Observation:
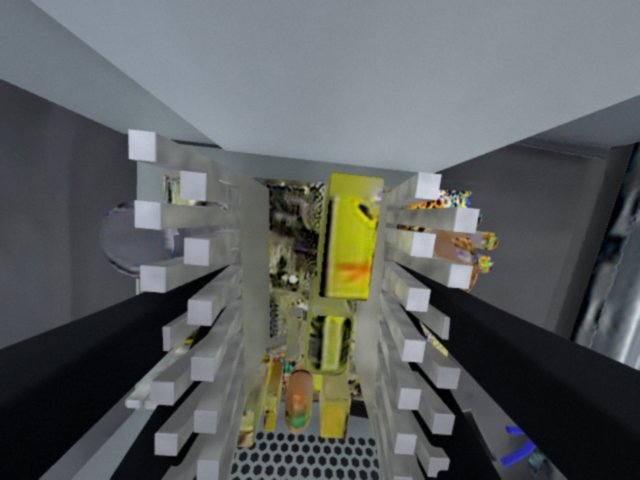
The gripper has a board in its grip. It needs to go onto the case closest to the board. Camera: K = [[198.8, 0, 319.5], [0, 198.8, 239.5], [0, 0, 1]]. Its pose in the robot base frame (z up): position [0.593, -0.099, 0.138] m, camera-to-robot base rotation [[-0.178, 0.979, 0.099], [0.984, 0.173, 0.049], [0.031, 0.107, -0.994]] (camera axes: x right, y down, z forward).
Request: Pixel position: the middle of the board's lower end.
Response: (314, 298)
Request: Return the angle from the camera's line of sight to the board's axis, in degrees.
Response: 23
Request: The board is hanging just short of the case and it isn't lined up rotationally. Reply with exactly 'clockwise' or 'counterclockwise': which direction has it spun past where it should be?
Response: counterclockwise
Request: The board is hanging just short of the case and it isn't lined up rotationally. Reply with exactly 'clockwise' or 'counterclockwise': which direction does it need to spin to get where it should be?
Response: clockwise
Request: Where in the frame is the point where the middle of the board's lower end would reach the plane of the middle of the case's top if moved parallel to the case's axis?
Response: (314, 294)
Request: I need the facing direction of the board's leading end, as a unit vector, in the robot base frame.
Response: [-0.02, 0.00, -1.00]
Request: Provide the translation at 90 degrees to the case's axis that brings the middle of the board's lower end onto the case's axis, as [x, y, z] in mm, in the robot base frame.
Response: [4.3, -18.4, 0.0]
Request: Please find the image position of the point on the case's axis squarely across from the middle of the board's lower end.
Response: (275, 301)
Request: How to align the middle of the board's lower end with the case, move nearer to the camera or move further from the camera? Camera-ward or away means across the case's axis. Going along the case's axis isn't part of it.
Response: further
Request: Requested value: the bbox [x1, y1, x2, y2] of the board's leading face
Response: [166, 172, 468, 403]
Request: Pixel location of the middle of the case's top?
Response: (277, 297)
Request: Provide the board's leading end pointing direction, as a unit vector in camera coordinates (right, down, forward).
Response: [-0.02, -0.12, 0.99]
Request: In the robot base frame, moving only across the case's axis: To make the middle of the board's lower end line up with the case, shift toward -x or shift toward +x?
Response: +x
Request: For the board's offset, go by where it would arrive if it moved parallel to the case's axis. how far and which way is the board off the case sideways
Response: 18 mm right
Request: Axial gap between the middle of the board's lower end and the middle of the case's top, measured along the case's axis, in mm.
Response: 5 mm
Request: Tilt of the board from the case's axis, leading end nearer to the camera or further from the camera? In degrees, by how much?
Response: 1 deg nearer
